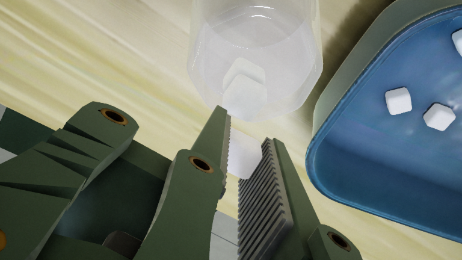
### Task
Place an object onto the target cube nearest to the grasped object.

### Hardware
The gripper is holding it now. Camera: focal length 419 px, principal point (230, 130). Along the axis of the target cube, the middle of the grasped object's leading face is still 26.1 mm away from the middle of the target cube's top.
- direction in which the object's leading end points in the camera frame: [0.03, -0.29, 0.96]
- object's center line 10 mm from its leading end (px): (237, 154)
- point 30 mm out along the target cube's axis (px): (242, 153)
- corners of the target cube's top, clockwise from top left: (238, 87), (267, 102), (249, 124), (221, 110)
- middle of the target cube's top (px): (244, 106)

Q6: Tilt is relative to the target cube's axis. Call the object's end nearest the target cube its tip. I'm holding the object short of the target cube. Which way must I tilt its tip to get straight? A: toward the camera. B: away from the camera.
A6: A

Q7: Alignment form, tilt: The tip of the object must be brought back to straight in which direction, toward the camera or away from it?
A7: The tip must be brought back 23.2° toward the camera.
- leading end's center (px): (237, 145)

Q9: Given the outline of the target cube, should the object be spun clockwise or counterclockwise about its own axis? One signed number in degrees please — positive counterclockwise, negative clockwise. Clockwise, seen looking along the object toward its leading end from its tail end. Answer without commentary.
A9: -4.6

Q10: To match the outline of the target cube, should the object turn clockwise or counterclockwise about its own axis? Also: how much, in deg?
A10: 4.6° clockwise
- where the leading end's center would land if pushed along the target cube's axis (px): (239, 106)
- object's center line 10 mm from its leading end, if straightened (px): (236, 163)

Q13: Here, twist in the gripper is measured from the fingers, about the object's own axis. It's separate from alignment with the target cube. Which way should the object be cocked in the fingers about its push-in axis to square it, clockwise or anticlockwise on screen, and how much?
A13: clockwise, 3.1°

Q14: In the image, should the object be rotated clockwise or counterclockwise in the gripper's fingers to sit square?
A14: clockwise
